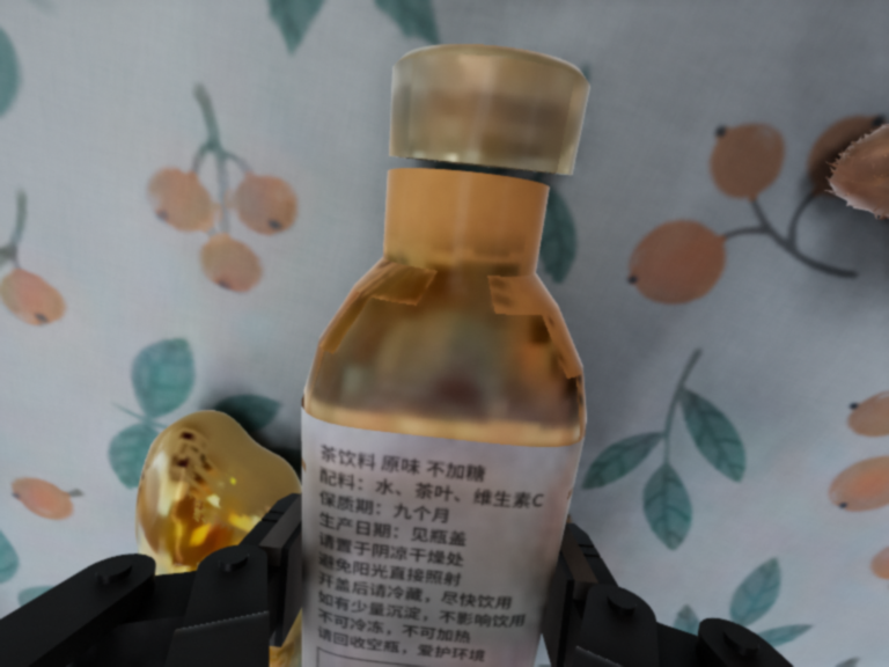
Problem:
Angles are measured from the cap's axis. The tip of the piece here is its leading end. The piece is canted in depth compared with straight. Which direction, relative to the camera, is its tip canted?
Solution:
Away from the camera
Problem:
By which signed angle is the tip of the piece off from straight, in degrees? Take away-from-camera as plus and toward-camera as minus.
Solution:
+6°
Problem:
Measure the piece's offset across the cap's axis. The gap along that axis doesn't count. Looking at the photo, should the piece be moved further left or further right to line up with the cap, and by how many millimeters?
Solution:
Further right, 2.2 mm
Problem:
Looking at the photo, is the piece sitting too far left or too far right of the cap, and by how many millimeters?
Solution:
Too far left, 2.2 mm
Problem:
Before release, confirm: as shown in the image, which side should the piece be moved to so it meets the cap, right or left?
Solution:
Right
